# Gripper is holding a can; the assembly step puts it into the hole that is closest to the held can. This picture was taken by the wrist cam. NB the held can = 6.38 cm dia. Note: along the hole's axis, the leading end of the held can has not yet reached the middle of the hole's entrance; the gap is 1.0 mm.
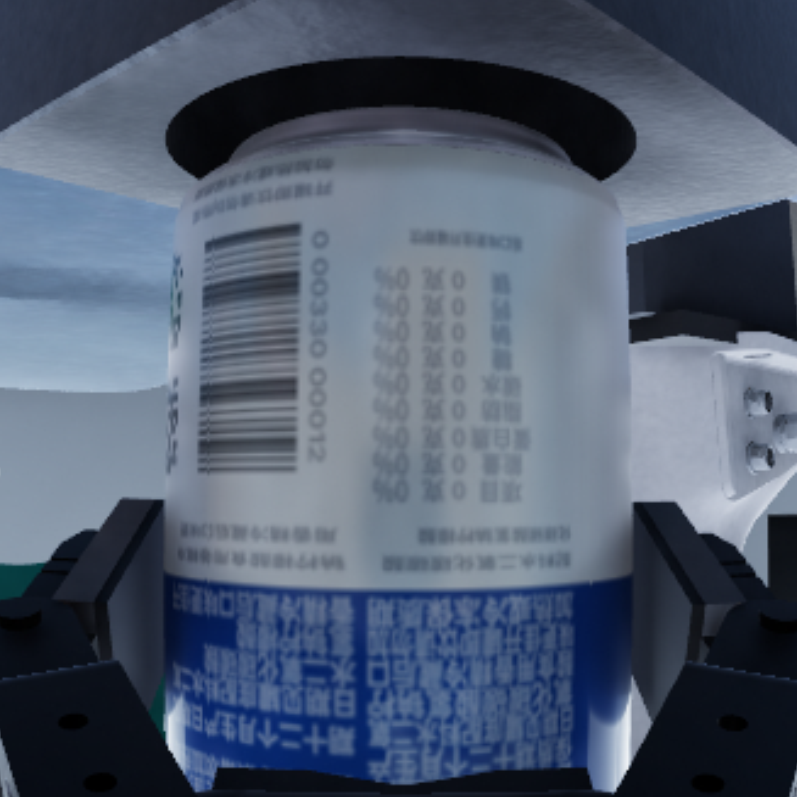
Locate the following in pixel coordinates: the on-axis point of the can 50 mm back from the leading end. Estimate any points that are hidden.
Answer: (398, 515)
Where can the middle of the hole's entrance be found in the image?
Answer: (400, 152)
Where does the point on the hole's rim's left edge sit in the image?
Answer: (169, 155)
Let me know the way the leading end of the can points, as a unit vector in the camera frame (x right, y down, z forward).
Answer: [0.00, -0.99, 0.15]
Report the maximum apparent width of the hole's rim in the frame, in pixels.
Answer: 470 px
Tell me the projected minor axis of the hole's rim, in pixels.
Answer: 159 px
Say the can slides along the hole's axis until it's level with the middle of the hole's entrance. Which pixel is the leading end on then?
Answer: (400, 159)
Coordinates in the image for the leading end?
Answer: (400, 165)
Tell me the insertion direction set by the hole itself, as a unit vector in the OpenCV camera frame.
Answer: [0.00, -0.99, 0.15]
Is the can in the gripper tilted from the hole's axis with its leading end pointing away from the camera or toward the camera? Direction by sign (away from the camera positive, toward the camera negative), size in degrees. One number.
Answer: 0
